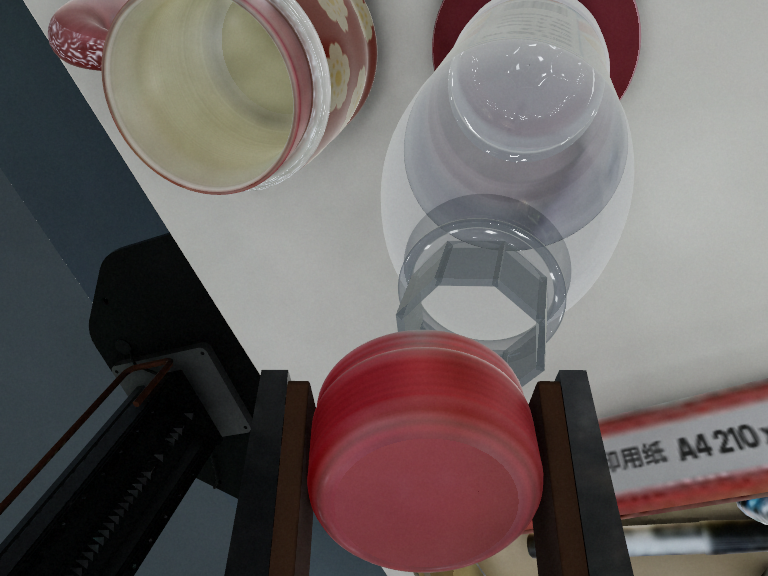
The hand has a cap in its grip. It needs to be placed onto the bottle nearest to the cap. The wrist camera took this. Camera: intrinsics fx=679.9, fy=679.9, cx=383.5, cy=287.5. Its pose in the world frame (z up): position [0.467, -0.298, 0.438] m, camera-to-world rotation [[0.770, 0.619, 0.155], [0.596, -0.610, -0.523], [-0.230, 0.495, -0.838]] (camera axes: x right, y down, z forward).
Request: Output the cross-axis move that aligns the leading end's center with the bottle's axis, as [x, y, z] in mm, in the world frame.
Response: [2.9, 4.8, 0.0]
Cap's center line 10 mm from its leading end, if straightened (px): (407, 459)
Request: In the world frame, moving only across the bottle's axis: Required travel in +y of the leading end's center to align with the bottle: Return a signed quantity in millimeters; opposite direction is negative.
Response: 4.8
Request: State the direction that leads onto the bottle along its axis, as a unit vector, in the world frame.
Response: [0.00, 0.00, -1.00]
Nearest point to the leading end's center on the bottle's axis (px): (454, 408)
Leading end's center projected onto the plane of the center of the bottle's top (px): (438, 348)
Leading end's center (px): (420, 413)
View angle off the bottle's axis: 35 deg
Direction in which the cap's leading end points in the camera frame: [0.01, -0.51, 0.86]
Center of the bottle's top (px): (469, 342)
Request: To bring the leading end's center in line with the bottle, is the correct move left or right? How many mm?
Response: 4.9 mm right
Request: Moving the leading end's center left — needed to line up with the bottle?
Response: No
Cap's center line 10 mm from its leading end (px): (423, 461)
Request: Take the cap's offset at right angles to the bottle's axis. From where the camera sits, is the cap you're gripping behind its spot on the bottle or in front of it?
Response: Behind
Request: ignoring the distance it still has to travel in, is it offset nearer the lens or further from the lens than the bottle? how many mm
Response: further from the lens, 2.8 mm
